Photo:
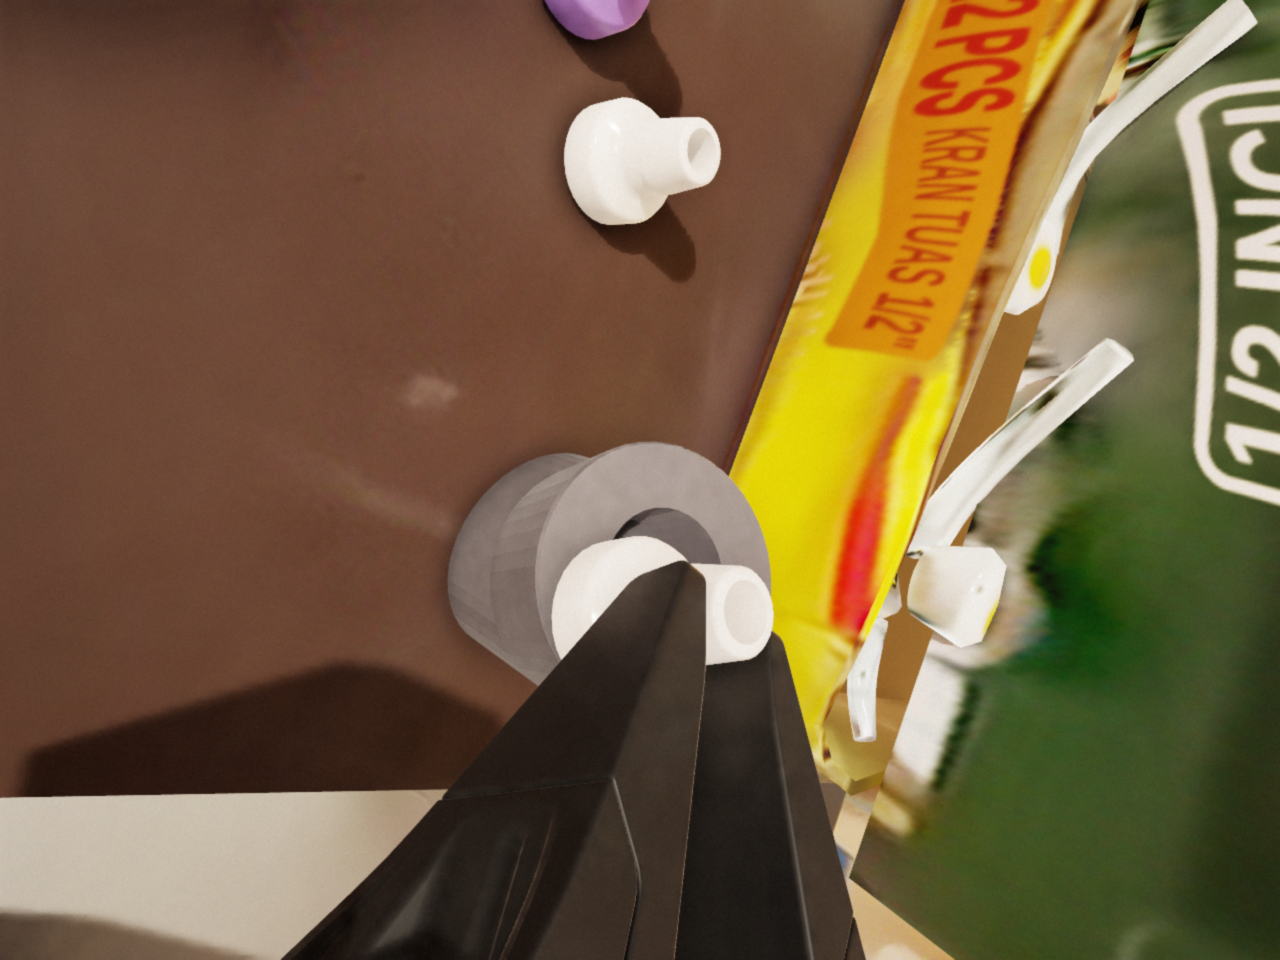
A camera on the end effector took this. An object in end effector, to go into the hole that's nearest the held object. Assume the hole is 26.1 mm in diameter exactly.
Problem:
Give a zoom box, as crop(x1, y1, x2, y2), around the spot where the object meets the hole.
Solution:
crop(220, 360, 790, 930)
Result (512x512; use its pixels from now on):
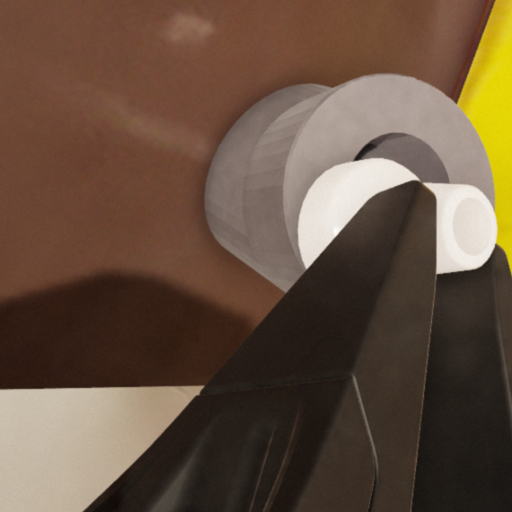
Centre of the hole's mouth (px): [401, 194]
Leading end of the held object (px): [353, 231]
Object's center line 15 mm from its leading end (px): [410, 228]
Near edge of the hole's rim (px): [345, 196]
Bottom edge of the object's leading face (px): [357, 302]
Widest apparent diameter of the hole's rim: 126 px
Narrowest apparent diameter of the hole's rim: 105 px
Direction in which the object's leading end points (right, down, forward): [-0.64, 0.17, 0.75]
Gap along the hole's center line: 10.2 mm
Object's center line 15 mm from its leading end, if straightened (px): [398, 231]
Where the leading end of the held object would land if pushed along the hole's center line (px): [329, 230]
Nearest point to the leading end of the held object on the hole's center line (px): [429, 192]

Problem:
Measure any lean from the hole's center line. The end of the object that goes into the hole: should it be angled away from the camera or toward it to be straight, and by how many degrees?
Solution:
Away from the camera, 9.6°

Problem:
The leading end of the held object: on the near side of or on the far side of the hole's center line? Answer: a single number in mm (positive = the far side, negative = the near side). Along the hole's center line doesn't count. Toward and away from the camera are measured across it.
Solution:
-16.9

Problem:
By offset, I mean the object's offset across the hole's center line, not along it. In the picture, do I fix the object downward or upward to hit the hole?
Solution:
Fix it upward in the picture.

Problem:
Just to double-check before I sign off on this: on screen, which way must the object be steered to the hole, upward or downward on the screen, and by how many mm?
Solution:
Upward, 6.6 mm

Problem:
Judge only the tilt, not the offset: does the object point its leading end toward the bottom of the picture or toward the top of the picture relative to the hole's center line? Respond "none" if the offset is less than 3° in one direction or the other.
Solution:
none
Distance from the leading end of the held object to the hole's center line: 18.1 mm
